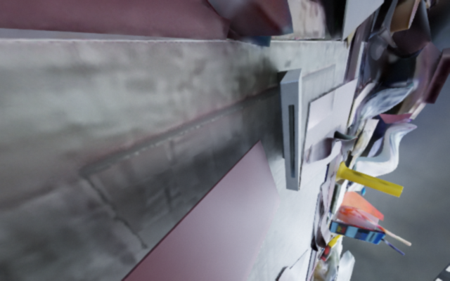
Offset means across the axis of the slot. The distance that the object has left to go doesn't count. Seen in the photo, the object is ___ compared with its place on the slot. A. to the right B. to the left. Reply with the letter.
B
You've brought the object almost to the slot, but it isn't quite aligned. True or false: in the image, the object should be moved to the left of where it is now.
False
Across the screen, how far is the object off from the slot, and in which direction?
11.9 mm to the left
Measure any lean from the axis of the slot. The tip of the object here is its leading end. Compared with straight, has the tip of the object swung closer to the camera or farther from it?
farther
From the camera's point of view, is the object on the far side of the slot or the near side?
The far side
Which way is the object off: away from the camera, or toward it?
away
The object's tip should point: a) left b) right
a
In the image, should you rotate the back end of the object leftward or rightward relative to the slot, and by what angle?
Rightward, 10°
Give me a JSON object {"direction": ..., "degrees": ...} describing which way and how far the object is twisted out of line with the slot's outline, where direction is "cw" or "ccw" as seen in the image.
{"direction": "ccw", "degrees": 13}
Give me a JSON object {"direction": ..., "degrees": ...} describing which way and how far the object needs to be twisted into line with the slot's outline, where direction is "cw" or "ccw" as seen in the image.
{"direction": "cw", "degrees": 13}
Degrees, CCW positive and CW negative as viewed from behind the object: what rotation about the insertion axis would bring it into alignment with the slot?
-13°
